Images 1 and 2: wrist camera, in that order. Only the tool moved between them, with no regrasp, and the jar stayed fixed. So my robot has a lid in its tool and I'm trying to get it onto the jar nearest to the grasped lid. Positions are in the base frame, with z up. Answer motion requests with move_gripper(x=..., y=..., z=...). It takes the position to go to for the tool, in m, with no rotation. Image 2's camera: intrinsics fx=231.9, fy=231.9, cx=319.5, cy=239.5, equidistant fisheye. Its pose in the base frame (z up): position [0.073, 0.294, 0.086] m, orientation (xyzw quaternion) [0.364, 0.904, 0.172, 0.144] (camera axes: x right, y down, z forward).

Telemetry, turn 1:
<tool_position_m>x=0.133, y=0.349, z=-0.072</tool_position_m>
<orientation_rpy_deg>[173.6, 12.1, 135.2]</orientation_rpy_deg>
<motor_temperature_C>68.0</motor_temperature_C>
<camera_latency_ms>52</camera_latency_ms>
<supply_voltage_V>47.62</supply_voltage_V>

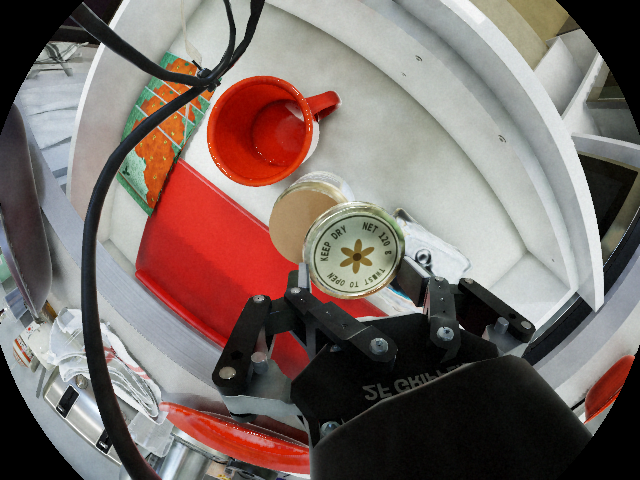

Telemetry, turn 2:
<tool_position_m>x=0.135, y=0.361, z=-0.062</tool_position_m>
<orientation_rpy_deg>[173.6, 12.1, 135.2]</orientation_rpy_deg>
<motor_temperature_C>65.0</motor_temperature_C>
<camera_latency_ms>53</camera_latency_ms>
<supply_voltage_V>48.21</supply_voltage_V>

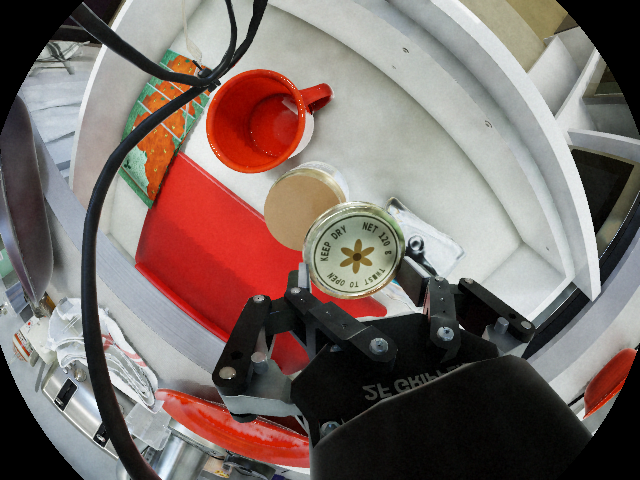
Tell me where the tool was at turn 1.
x=0.133, y=0.349, z=-0.072

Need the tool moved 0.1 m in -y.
move_gripper(x=0.135, y=0.261, z=-0.062)
